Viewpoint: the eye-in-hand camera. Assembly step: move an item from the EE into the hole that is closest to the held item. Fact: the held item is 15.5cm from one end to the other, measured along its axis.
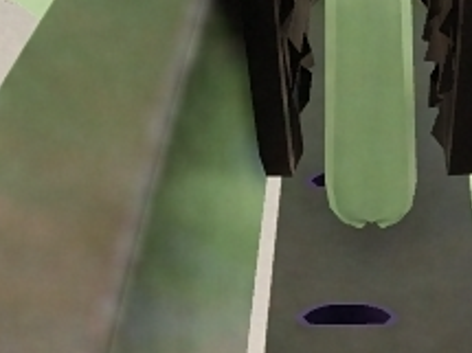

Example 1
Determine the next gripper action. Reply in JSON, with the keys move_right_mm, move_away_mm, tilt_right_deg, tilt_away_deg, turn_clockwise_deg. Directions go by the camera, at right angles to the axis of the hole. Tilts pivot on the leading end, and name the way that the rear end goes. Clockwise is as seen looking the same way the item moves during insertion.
{"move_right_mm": -4.9, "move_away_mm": -9.9, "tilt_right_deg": 0, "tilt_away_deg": 1, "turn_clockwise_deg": 0}
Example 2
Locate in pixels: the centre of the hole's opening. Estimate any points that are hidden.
[347, 314]
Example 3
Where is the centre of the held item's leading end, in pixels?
[371, 223]
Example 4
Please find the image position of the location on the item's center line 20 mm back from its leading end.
[370, 151]
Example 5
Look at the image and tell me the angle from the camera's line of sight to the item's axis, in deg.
36
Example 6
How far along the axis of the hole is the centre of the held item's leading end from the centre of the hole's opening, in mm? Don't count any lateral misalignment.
16 mm
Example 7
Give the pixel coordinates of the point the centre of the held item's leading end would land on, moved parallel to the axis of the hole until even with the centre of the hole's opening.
[371, 271]
